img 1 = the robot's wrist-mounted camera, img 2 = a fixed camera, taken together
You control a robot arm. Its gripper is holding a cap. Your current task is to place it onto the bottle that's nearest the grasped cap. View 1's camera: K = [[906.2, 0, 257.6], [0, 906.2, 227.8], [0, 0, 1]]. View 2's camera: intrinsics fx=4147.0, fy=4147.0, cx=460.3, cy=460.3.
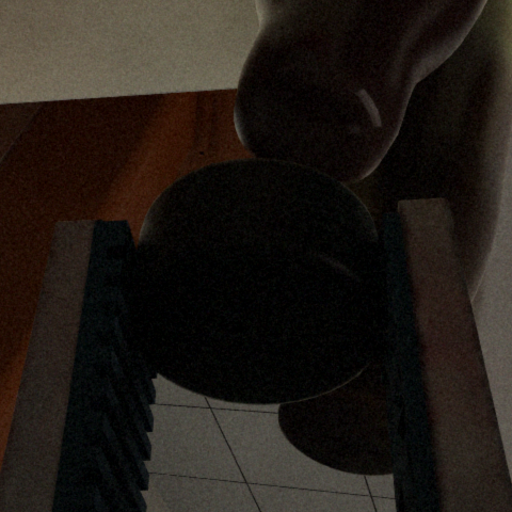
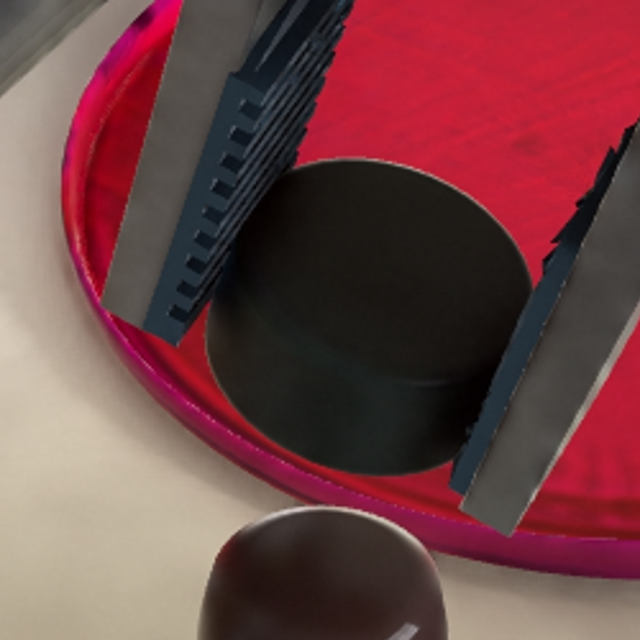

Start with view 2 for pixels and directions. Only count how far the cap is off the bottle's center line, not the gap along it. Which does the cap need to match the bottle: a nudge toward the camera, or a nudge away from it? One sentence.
It needs a nudge toward the camera.
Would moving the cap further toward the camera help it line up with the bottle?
Yes
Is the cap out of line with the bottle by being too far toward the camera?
No
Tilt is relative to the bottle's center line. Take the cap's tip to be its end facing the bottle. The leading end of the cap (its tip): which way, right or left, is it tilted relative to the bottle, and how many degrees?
Left, 13°
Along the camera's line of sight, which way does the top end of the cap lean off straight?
Toward the camera
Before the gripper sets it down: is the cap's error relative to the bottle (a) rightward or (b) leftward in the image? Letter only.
a
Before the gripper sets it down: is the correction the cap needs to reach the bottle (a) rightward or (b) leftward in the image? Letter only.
b
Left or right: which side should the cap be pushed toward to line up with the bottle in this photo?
left
